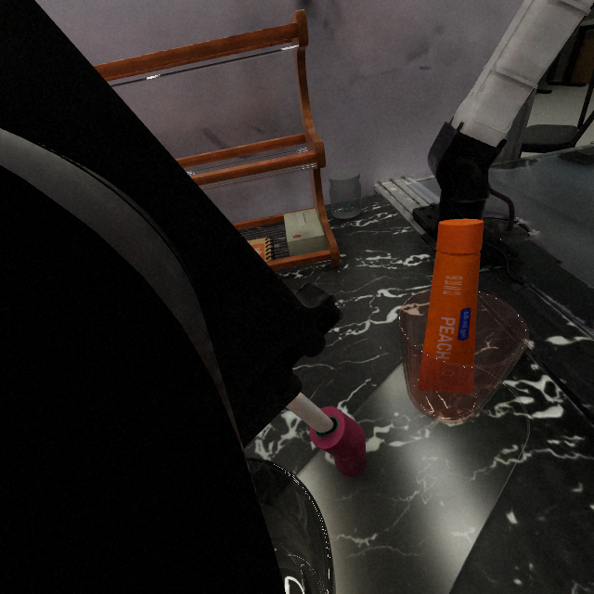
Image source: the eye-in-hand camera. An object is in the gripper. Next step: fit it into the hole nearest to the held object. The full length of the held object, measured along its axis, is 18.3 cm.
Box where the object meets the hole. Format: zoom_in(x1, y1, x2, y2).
zoom_in(280, 370, 380, 470)
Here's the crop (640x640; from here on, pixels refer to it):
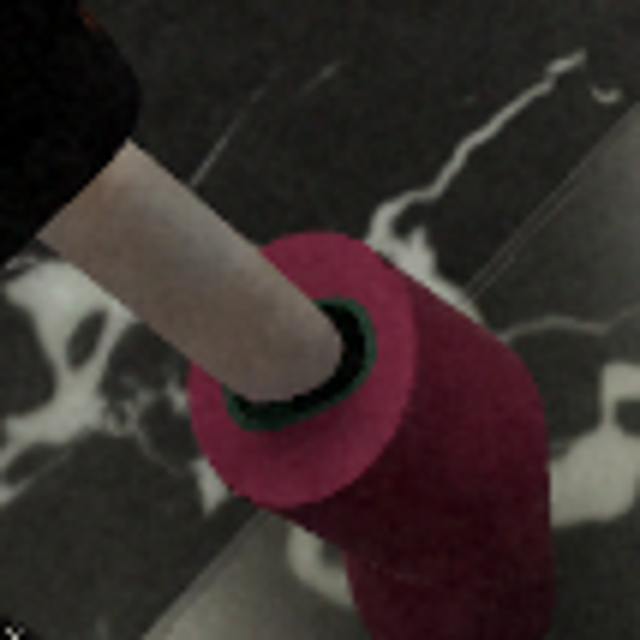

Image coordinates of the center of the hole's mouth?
[297, 363]

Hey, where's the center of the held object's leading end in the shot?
[309, 379]

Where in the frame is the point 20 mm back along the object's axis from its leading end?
[203, 289]

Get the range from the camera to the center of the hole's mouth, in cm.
23.0 cm

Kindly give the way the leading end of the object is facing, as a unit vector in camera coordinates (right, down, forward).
[0.58, 0.66, 0.47]

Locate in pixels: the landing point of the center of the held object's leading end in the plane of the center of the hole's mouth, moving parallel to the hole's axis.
[320, 386]

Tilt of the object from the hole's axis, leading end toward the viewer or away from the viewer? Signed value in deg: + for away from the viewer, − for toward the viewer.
-5.7

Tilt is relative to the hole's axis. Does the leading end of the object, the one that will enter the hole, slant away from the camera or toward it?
toward

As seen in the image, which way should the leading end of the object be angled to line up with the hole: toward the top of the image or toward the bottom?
top

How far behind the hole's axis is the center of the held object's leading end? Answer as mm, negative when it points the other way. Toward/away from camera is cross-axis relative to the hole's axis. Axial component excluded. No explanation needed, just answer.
-4

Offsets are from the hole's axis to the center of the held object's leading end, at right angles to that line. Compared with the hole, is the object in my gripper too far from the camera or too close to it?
It's too close to the camera.

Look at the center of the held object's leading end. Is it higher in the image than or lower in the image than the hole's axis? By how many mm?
1 mm lower
